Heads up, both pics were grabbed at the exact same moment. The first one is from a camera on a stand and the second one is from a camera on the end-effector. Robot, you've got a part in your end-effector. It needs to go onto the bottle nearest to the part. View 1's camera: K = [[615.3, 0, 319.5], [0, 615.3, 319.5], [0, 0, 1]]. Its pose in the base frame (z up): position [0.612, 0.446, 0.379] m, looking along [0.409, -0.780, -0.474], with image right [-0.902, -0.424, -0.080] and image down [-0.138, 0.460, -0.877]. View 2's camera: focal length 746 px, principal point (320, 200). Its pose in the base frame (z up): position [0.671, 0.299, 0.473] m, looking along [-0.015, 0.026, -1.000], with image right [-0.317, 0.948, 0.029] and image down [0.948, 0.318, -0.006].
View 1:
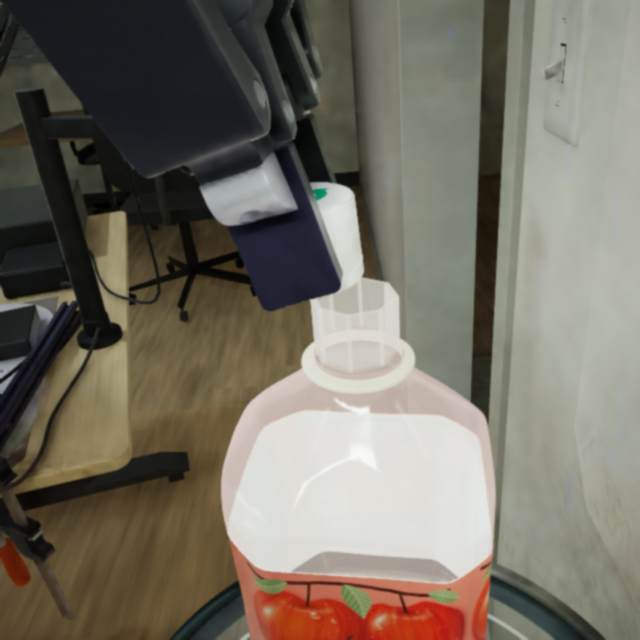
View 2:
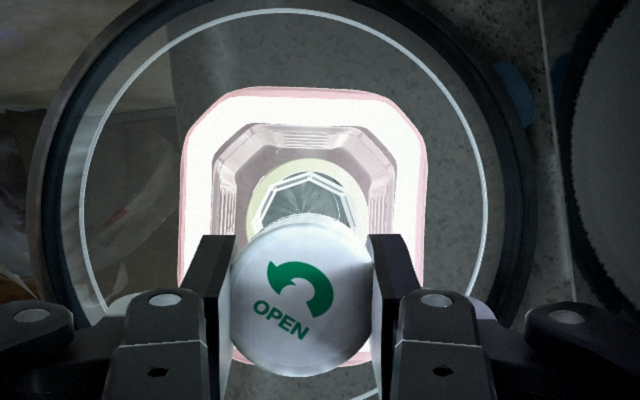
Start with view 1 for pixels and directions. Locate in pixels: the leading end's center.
(308, 277)
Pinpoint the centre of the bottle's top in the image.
(353, 295)
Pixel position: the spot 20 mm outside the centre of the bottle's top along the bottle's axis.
(349, 228)
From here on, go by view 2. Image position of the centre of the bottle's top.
(306, 226)
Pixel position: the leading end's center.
(304, 284)
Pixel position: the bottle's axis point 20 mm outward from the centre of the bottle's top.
(307, 229)
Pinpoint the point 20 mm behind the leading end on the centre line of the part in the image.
(304, 299)
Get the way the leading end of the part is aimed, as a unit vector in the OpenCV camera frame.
[-0.02, -0.03, 1.00]
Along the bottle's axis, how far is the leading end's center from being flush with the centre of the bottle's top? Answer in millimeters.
5.9 mm
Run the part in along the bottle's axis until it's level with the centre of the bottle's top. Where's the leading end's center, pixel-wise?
(304, 282)
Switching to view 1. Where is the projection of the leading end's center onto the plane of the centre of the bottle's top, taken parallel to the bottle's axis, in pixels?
(309, 295)
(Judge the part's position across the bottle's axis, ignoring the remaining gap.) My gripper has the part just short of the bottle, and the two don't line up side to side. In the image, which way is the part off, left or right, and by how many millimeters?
Left, 12.6 mm
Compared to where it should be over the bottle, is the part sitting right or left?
left
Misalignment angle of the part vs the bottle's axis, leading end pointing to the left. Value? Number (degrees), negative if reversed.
-2
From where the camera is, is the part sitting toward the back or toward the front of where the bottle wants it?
back
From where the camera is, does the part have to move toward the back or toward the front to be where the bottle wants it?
front
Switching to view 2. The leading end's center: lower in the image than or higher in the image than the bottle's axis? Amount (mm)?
Lower, 12.7 mm
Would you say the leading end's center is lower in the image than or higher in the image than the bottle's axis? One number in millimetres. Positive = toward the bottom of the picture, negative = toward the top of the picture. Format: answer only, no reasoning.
12.7
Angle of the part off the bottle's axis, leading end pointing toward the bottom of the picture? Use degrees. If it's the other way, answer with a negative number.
-2
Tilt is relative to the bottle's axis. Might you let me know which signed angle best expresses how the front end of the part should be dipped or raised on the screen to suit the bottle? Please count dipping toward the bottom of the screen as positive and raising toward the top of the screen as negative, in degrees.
+2°
